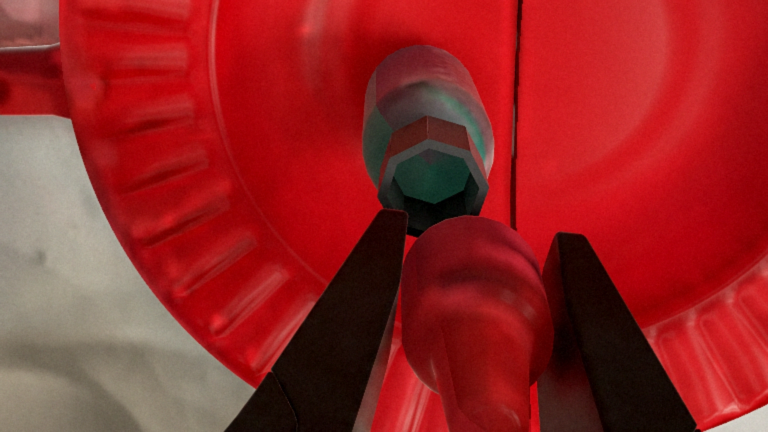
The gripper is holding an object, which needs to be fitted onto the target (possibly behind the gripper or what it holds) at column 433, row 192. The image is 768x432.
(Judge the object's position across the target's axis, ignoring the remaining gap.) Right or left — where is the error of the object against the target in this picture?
Right

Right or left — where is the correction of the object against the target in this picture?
Left

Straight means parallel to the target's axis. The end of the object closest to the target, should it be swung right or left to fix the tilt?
It should be swung left.

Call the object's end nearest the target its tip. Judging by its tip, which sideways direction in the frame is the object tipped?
Right

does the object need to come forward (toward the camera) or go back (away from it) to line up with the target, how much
forward, 11.0 mm

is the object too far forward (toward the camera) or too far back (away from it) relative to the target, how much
too far back, 11.0 mm

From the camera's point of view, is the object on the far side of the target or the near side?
The far side

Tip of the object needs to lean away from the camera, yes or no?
Yes

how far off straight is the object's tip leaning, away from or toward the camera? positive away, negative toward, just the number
-4°

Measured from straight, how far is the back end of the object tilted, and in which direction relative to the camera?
4°, away from the camera
